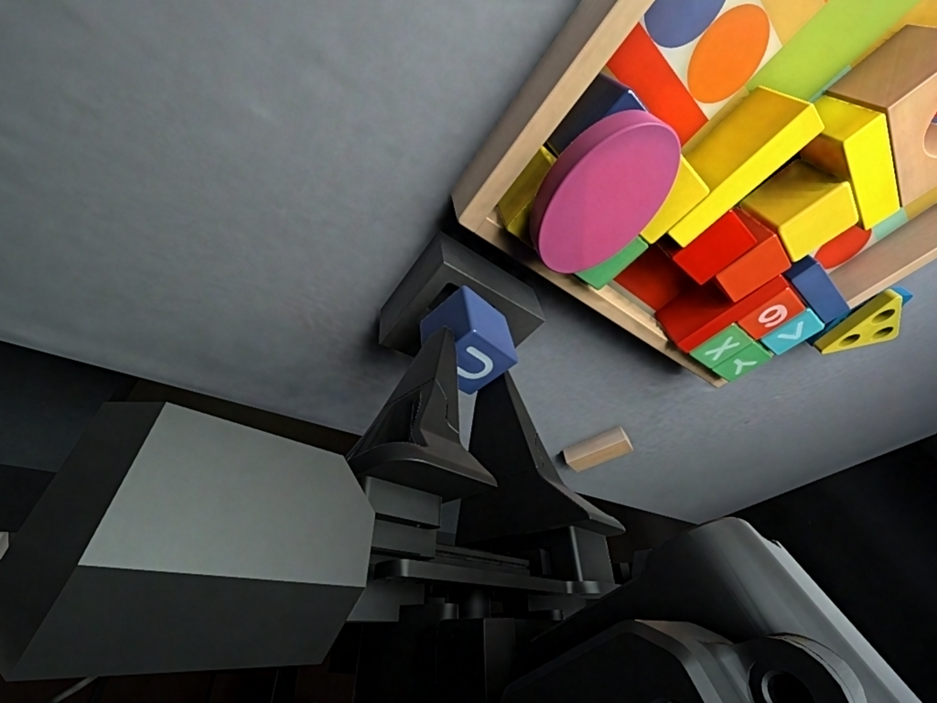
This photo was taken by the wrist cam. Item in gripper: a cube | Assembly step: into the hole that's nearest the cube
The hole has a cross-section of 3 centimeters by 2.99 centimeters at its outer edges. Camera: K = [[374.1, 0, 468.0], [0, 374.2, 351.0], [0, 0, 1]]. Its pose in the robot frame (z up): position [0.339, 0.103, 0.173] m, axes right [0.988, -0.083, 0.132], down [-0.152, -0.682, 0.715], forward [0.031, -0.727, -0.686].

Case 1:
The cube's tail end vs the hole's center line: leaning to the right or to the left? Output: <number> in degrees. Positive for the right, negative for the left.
0.3

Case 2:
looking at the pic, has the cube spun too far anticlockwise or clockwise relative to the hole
clockwise

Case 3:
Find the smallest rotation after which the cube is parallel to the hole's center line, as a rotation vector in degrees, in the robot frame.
[0, 0, 0]

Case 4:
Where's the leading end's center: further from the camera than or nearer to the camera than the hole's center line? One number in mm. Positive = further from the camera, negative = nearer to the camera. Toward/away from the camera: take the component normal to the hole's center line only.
-8.1

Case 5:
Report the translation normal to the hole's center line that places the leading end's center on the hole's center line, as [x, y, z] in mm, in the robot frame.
[-2.8, -8.2, 0.0]

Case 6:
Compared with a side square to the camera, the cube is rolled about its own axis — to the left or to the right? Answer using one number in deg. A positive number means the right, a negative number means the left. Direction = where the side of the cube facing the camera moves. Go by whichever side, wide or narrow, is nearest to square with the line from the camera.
-35.5

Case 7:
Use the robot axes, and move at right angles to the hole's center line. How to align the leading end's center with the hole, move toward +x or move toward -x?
-x

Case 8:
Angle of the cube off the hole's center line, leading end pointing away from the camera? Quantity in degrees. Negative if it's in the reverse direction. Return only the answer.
0.0

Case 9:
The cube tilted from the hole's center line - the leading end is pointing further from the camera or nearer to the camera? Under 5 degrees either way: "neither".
neither
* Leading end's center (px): (462, 319)
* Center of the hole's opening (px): (455, 315)
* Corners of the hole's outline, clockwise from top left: (448, 281), (496, 307), (461, 344), (414, 322)
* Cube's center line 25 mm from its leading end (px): (470, 358)
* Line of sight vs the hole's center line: 40.9 degrees
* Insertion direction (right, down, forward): [-0.13, -0.72, 0.69]
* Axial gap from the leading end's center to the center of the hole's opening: 13.2 mm
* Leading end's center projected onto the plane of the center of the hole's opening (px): (459, 301)
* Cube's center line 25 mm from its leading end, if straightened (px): (470, 358)
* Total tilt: 0.3 degrees
